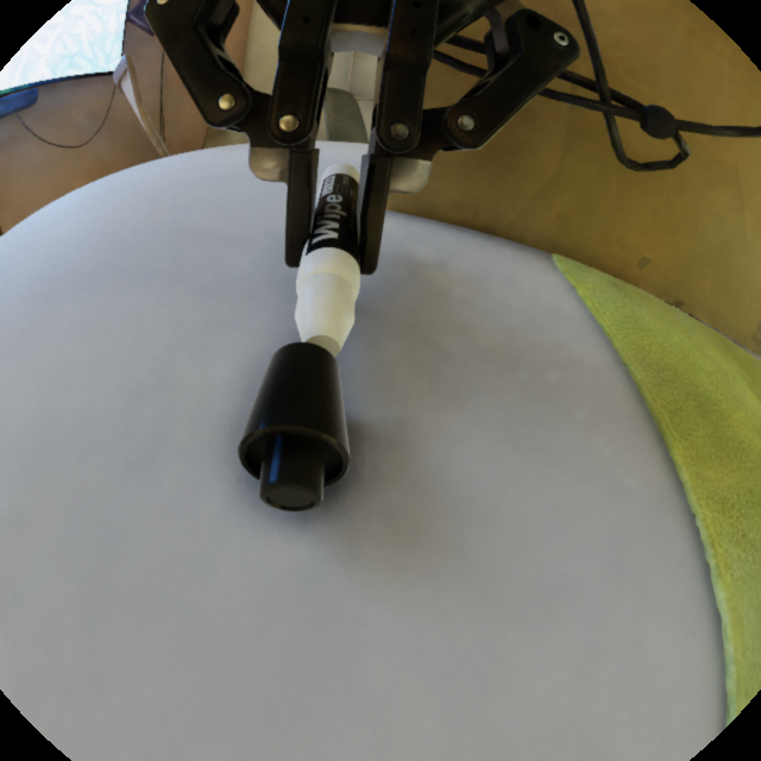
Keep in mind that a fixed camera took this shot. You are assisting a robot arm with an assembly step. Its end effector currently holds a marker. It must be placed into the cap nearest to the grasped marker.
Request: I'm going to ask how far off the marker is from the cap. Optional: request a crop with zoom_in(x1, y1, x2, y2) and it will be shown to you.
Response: zoom_in(210, 220, 450, 460)
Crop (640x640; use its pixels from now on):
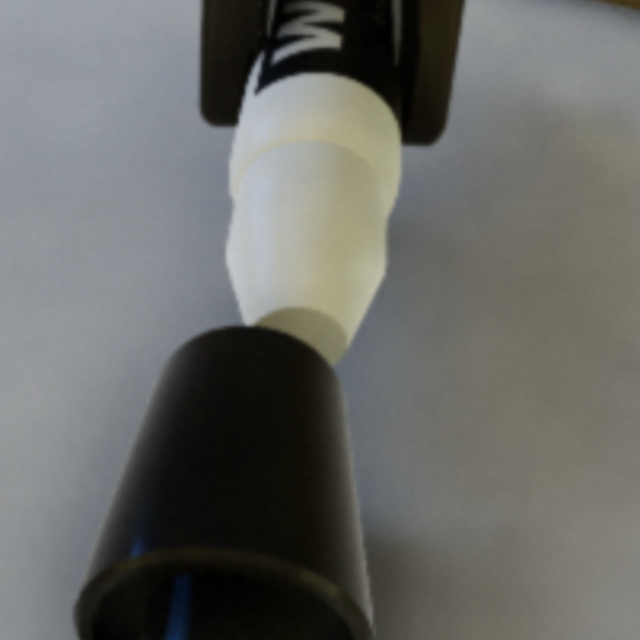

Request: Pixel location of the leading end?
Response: (298, 341)

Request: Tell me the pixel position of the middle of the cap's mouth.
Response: (250, 402)

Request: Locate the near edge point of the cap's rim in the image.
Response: (257, 328)

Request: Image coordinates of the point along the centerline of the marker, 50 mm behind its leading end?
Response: (330, 47)

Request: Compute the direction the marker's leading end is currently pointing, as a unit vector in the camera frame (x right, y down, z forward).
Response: [0.05, 0.79, -0.61]

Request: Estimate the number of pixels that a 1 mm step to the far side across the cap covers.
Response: 9.4

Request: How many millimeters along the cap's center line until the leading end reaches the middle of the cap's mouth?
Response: 5 mm

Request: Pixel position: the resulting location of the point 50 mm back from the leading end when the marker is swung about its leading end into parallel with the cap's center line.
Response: (323, 108)

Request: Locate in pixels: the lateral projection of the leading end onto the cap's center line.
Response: (255, 365)

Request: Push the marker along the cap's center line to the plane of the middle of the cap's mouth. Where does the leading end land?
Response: (295, 378)

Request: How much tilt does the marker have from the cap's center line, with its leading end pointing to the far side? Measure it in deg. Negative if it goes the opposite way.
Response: 10

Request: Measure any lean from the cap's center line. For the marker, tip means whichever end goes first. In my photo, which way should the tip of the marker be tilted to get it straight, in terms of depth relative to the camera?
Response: Toward the camera

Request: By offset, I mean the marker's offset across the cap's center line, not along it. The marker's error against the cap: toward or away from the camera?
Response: Toward
